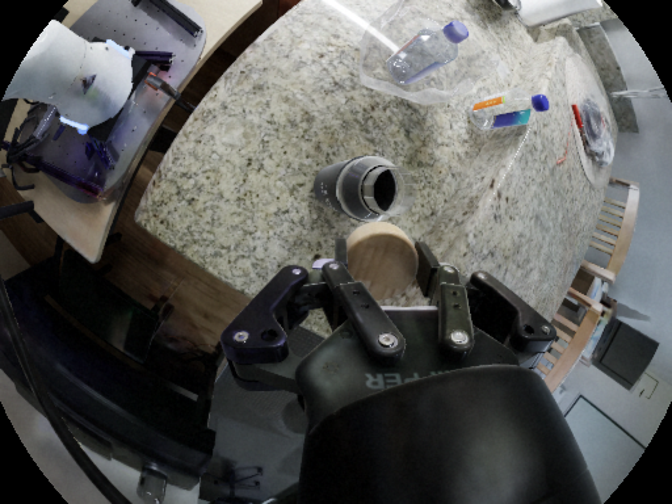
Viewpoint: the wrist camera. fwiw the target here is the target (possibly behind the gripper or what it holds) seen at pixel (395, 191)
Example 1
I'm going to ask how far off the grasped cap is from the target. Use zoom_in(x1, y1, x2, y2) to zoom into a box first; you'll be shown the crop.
zoom_in(210, 110, 460, 360)
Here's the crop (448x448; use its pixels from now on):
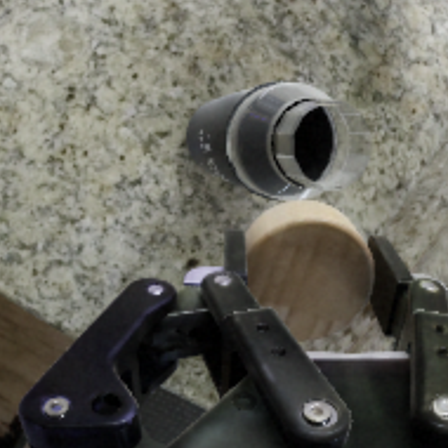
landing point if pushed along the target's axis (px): [276, 241]
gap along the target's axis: 29.2 mm
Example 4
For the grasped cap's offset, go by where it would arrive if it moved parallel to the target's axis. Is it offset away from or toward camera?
Toward
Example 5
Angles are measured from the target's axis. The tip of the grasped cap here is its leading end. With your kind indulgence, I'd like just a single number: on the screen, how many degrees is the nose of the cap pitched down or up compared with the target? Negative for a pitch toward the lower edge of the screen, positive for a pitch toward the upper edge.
+11°
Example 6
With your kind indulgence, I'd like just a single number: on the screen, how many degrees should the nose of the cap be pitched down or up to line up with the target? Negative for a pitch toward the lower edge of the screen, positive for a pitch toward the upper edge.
-11°
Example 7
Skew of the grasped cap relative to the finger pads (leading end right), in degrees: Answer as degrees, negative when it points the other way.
0
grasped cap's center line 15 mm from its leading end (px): [305, 275]
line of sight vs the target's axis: 26°
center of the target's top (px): [332, 145]
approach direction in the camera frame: [-0.22, -0.26, 0.94]
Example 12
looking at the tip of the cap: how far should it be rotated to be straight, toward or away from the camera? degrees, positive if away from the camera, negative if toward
-11°
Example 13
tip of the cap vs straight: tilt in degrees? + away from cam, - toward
+11°
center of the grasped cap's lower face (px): [300, 259]
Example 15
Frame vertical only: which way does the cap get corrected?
Toward the top
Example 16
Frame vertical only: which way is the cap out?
Toward the bottom
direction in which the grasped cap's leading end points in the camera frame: [0.01, -0.39, 0.92]
